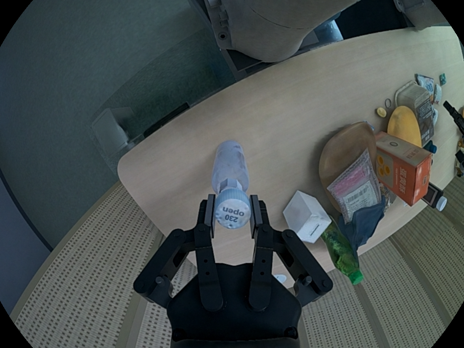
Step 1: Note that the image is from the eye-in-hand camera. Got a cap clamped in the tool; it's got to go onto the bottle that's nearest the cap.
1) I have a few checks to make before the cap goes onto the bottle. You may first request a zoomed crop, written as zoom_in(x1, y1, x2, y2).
zoom_in(200, 130, 300, 230)
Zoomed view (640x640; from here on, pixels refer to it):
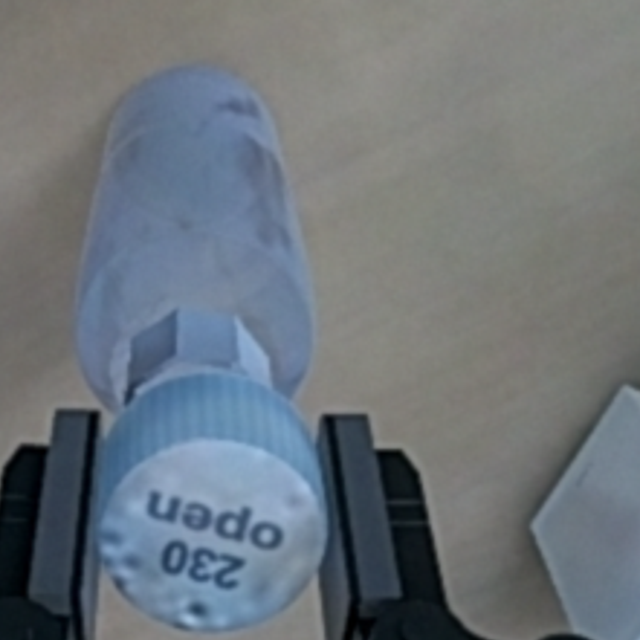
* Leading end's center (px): (208, 469)
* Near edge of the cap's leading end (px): (206, 368)
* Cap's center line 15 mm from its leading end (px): (211, 516)
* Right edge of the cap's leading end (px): (317, 466)
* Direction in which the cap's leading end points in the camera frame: [-0.02, -0.30, 0.95]
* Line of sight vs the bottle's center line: 31.5°
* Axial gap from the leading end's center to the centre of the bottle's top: 27 mm
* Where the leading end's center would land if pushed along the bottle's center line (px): (206, 384)
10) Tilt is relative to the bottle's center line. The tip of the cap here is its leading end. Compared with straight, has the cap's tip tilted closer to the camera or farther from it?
Farther from the camera.
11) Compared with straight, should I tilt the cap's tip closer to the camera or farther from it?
Closer to the camera.
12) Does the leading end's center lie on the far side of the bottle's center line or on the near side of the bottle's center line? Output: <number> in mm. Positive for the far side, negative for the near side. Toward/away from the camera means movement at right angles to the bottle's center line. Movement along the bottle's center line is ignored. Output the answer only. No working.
-8
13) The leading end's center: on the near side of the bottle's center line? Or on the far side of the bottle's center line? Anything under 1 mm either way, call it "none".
Near side
